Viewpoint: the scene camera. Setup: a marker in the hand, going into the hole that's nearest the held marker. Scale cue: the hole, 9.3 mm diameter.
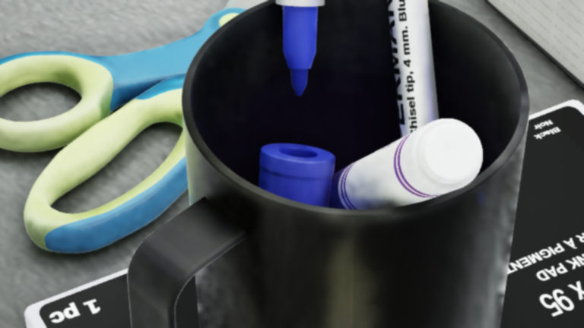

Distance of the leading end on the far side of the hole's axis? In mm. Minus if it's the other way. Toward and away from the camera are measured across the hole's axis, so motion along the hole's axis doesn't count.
-1.9
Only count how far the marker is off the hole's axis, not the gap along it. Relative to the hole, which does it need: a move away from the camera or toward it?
away
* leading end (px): [298, 95]
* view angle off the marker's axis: 81.2°
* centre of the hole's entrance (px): [298, 152]
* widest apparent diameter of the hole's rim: 37 px
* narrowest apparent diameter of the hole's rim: 9 px
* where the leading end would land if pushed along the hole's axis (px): [292, 153]
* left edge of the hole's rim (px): [279, 150]
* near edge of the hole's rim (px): [297, 156]
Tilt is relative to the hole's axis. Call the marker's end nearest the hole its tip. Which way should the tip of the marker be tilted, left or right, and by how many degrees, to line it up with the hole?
Left, 5.3 degrees
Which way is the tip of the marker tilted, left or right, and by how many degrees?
Right, 5.3 degrees
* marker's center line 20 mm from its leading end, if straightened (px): [307, 17]
